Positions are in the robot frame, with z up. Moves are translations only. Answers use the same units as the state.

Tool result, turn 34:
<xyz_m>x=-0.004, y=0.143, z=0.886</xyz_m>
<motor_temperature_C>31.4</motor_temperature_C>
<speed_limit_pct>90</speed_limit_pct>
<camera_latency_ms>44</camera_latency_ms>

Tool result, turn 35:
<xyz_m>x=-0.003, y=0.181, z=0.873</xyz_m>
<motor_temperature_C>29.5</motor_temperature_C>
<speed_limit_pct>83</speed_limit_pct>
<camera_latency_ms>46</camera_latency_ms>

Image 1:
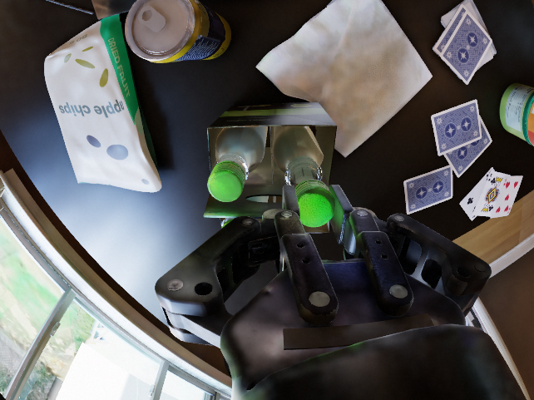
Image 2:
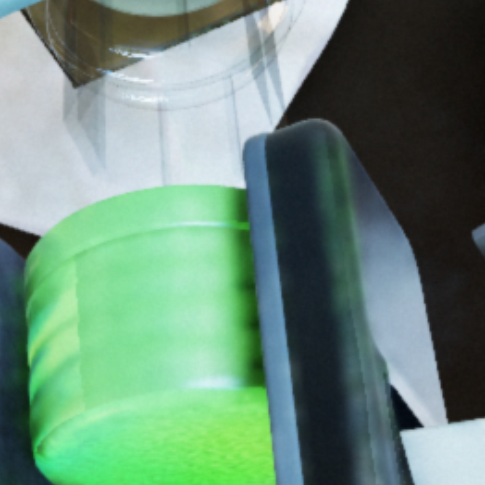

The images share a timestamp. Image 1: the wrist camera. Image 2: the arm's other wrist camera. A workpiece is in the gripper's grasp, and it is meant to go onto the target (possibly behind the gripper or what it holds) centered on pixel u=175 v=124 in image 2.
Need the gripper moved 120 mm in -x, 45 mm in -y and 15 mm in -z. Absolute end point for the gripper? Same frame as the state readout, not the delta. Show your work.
Now at x=-0.003, y=0.181, z=0.873
Move by x=-0.120, y=-0.045, z=-0.015
x: -0.003 - 0.120 = -0.123
y: 0.181 - 0.045 = 0.136
z: 0.873 - 0.015 = 0.858
So: x=-0.123, y=0.136, z=0.858
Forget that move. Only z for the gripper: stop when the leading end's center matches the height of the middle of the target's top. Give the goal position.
x=-0.003, y=0.181, z=0.858
